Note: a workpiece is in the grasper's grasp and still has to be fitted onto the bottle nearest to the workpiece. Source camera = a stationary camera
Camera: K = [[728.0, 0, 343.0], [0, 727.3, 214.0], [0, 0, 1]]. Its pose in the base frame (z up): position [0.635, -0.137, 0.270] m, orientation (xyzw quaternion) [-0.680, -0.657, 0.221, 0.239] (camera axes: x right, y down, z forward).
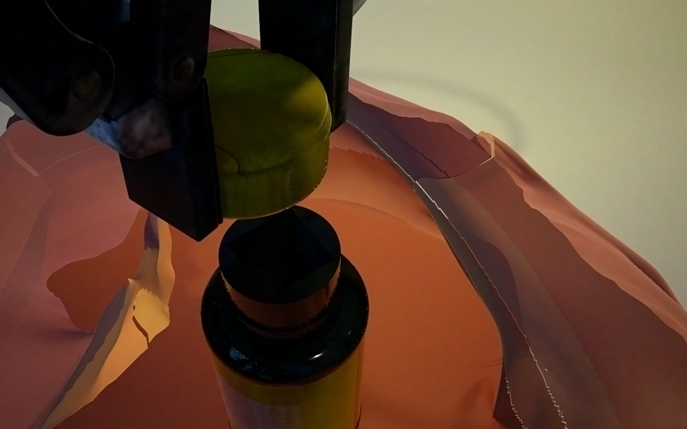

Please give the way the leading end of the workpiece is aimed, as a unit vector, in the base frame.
[0.09, -0.03, -1.00]
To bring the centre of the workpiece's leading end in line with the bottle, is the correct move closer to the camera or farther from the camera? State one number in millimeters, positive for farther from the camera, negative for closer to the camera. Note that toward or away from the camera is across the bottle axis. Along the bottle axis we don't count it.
-3
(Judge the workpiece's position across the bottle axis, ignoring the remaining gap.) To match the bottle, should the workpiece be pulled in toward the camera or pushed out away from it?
Pulled in
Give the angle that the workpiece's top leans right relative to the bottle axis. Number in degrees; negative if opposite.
2
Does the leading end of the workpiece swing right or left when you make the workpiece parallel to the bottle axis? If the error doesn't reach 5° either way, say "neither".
neither
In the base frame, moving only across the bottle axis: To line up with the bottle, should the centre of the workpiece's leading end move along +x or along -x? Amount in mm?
2 mm +x
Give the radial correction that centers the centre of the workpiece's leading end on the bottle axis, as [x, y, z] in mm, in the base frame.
[2.4, 6.8, 0.0]
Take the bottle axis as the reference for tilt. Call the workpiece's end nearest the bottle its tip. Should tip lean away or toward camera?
away
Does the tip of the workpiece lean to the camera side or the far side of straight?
It leans to the camera side, by 5°.
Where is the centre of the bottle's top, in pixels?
(279, 251)
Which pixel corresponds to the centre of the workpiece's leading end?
(242, 156)
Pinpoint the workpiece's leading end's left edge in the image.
(154, 163)
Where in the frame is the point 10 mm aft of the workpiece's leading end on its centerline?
(239, 122)
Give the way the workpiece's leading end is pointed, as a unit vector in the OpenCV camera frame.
[-0.04, 0.69, 0.73]
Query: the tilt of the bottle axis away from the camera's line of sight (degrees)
35
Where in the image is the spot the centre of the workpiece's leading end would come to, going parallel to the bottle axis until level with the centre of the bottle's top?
(254, 244)
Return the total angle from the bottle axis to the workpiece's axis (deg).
6
